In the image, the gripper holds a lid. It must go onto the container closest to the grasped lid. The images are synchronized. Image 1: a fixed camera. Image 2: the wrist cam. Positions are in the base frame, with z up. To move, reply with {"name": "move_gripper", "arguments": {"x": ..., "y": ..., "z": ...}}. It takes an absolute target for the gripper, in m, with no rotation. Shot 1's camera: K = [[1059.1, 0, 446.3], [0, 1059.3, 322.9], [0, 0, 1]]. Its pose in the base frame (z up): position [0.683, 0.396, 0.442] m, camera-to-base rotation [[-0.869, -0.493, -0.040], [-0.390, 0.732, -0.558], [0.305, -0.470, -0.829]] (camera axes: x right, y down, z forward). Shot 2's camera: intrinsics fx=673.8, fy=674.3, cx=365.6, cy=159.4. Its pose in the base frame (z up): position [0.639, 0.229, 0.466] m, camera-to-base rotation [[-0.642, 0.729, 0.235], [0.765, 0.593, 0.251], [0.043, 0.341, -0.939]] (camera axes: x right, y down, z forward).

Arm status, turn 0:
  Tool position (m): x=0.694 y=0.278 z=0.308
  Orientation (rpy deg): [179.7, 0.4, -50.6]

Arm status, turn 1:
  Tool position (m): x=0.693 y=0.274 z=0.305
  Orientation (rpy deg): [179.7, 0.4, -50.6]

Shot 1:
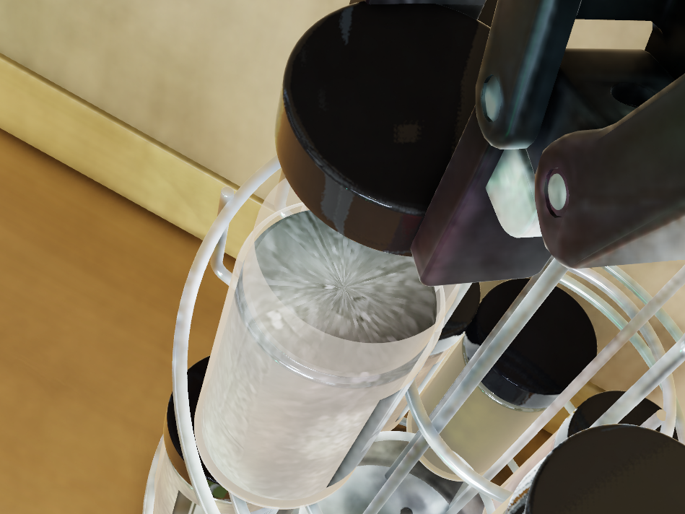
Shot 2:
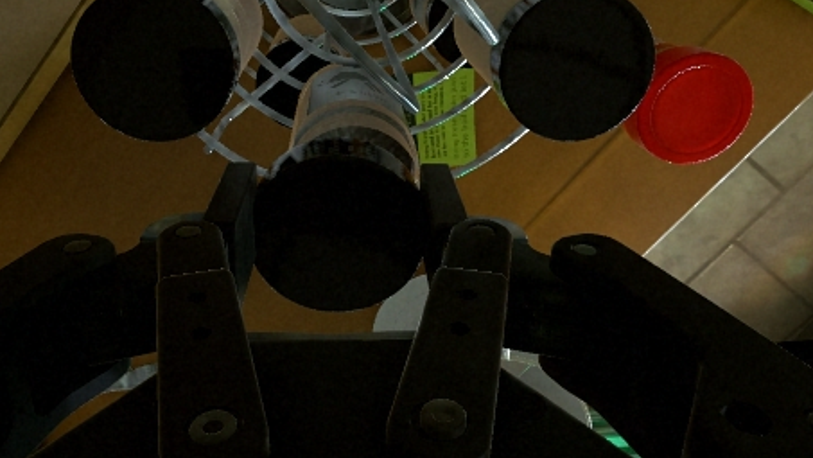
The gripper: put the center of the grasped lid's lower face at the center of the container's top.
{"name": "move_gripper", "arguments": {"x": 0.692, "y": 0.280, "z": 0.266}}
